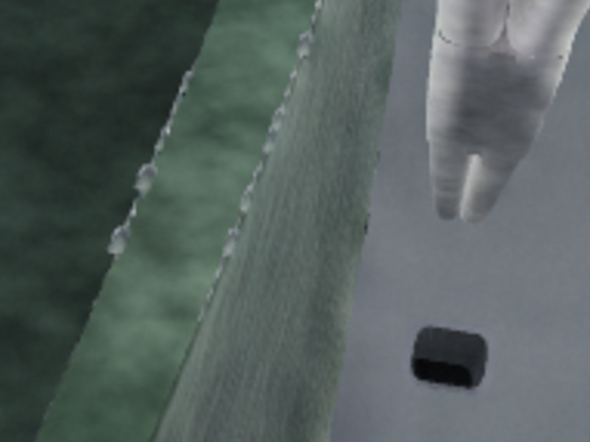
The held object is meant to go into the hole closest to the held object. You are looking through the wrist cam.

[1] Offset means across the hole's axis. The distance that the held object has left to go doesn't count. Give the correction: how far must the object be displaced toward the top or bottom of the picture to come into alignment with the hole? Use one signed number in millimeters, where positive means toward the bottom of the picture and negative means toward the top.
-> +4.3 mm
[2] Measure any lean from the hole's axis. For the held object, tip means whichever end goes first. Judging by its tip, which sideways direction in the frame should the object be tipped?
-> Left
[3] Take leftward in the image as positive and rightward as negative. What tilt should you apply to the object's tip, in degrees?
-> 2°
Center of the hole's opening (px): [449, 357]
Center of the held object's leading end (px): [459, 209]
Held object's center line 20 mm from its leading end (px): [483, 118]
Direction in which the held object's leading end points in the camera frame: [-0.12, 0.28, 0.95]
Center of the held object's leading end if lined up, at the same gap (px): [487, 271]
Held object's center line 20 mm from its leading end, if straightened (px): [492, 117]
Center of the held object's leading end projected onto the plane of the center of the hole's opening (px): [426, 302]
